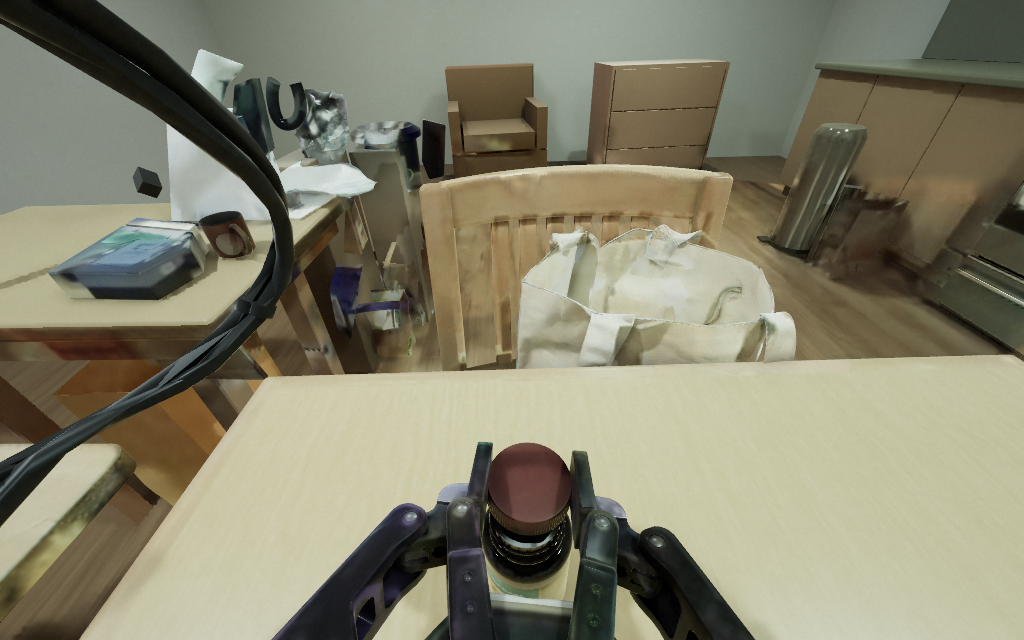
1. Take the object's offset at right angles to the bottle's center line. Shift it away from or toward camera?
Toward
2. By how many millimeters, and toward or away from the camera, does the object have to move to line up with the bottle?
7 mm toward the camera.
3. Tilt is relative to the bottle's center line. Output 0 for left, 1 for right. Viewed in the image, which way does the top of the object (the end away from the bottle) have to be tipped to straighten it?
0
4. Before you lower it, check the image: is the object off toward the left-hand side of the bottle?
No
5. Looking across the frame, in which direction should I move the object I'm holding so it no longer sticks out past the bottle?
To the left.
